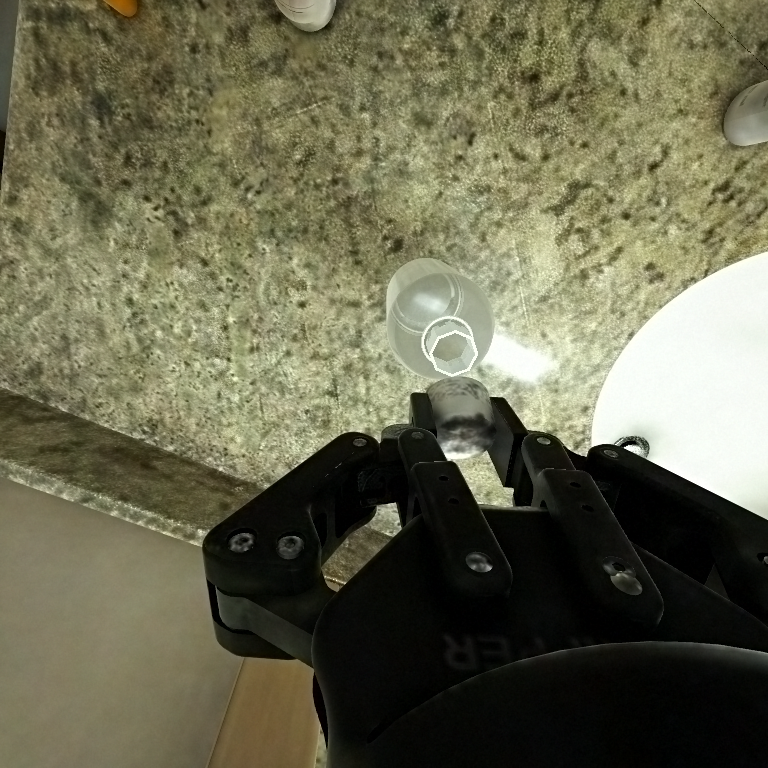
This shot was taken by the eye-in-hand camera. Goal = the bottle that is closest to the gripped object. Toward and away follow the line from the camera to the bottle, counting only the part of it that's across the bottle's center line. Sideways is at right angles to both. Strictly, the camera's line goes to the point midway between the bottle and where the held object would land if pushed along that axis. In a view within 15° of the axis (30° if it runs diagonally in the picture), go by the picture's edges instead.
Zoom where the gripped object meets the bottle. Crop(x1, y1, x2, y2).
crop(350, 290, 530, 470)
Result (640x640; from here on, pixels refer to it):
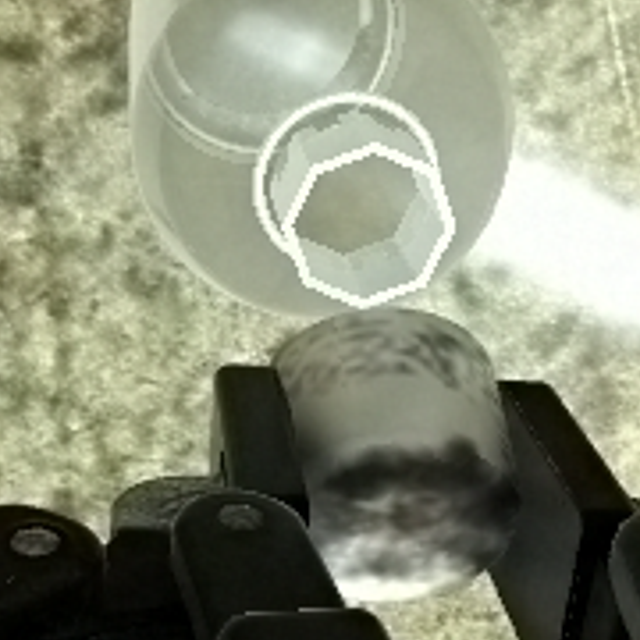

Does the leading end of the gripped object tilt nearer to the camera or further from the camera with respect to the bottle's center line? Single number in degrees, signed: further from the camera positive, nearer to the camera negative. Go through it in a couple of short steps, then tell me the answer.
Leading end at (376, 392)
20 mm back along its center line: (394, 520)
If it were straight, that would be at (405, 466)
The difference has a component of 51.8 px further from the camera
At about 7.95 px/mm, that's 51.8 / 7.95 = 6.5 mm
Its tail end leans asin(6.5 / 20) = 19° that way, so its leading end points nearer to the camera
So: -19

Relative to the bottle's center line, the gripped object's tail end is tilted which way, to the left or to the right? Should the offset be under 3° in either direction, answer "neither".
Left

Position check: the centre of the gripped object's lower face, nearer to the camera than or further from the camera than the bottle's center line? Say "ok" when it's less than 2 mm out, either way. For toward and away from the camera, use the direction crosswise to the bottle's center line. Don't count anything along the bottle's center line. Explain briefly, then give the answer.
Leading end at (376, 392), bottle at (368, 227)
Gap along the axis ≈ 22.1 mm
Pushed straight on, it lands at (350, 327)
Its miss has a component of 84.0 px further from the camera
Scale that way ≈ 6.87 px/mm
Offset = 84.0 / 6.87 = 12.2 mm
So: Further

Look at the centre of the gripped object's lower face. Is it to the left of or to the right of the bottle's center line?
Left

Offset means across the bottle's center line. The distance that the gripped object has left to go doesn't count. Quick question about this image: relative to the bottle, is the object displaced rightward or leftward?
It's displaced leftward.

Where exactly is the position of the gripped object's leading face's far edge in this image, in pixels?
(417, 462)

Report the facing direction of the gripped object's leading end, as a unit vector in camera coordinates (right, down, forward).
[0.03, -0.69, 0.73]

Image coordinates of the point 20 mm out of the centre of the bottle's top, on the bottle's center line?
(394, 276)
